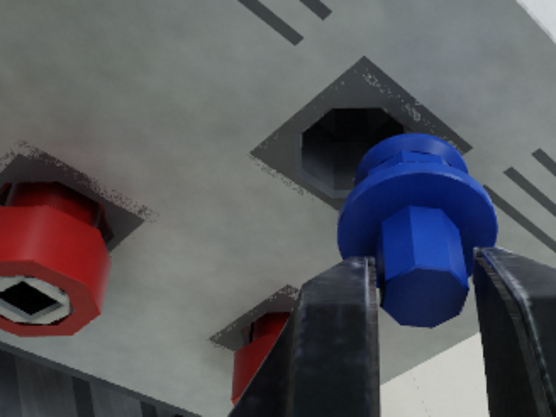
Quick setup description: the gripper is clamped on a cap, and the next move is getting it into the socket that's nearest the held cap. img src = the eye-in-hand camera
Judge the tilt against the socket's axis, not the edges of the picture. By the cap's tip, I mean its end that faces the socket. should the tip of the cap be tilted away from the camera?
no
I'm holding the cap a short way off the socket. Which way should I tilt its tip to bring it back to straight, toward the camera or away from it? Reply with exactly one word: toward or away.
toward
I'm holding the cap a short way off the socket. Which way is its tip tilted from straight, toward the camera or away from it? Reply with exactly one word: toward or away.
away
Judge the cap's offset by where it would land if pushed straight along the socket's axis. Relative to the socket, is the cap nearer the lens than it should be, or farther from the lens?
Nearer
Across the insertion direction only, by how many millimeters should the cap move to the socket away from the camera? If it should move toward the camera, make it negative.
+3.6 mm
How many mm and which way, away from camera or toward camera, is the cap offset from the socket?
3.6 mm toward the camera.
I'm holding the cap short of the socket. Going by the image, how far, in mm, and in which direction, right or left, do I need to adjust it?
8.6 mm, left
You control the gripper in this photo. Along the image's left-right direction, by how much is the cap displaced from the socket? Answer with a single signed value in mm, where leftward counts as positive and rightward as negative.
-8.6 mm
